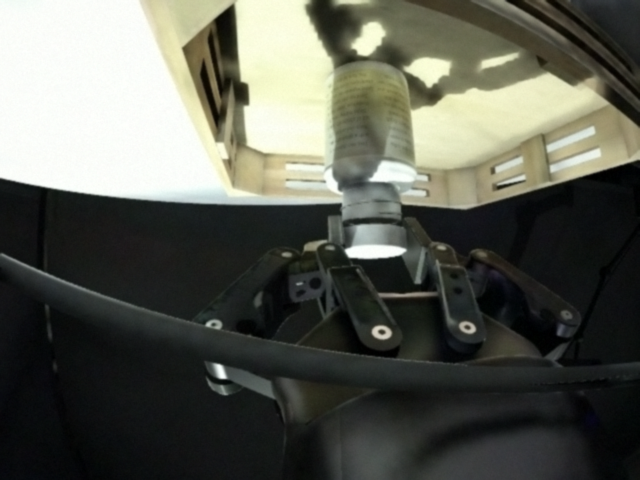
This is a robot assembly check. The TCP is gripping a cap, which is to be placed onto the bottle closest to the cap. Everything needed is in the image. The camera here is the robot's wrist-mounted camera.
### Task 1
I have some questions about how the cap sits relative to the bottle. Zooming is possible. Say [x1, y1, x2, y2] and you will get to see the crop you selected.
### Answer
[300, 180, 410, 290]
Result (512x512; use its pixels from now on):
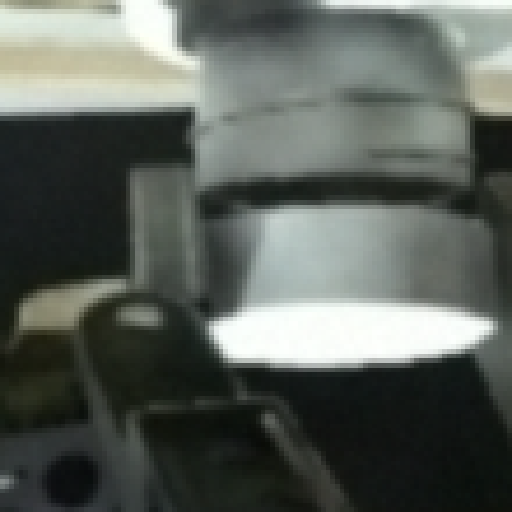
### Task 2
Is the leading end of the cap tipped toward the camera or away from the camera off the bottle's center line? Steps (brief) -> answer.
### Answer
If it were straight, the cap would be seen about 84° from end-on
It's seen about 76° from end-on
Its back end leans 84 - 76 = 8° toward the camera, so its leading end points away from the camera
So: away
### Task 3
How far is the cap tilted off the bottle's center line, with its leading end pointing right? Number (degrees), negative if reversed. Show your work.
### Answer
Leading end at (334, 247)
10 mm back along its center line: (336, 328)
If it were straight, that would be at (334, 329)
The difference has a component of 1.5 px right
At about 8.25 px/mm, that's 1.5 / 8.25 = 0.2 mm
Its back end leans asin(0.2 / 10) = 1° that way, so its leading end points left
So: -1
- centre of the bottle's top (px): (333, 194)
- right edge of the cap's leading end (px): (497, 242)
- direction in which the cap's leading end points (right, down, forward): [0.01, -0.98, 0.22]
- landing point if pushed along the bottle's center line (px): (333, 189)
